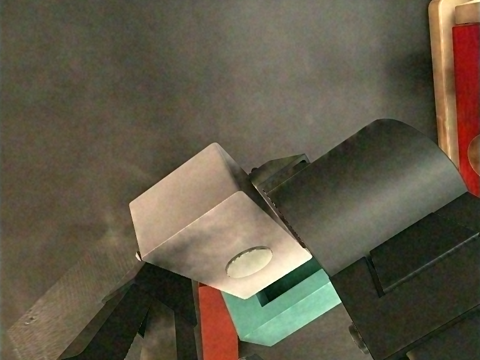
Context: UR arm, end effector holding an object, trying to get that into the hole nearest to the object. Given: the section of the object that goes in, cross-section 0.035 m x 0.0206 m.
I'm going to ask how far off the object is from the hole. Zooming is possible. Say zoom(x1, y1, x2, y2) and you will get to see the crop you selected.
zoom(140, 80, 360, 300)
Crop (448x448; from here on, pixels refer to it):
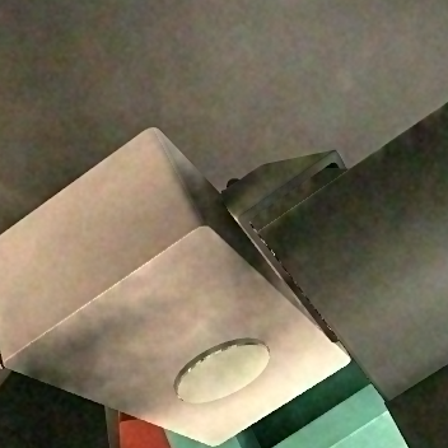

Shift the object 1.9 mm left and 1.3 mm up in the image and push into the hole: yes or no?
Yes. It's already straight, so go ahead.

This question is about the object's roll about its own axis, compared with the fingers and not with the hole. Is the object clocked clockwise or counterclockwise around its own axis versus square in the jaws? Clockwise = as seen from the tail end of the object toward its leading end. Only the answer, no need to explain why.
Clockwise

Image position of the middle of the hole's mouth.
(289, 384)

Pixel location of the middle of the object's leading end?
(262, 363)

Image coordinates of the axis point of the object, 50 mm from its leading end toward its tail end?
(143, 283)

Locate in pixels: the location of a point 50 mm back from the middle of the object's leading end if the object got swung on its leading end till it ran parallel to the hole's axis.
(145, 279)

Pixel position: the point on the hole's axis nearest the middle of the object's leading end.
(254, 359)

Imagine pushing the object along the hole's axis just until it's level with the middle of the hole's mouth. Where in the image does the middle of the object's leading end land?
(296, 388)
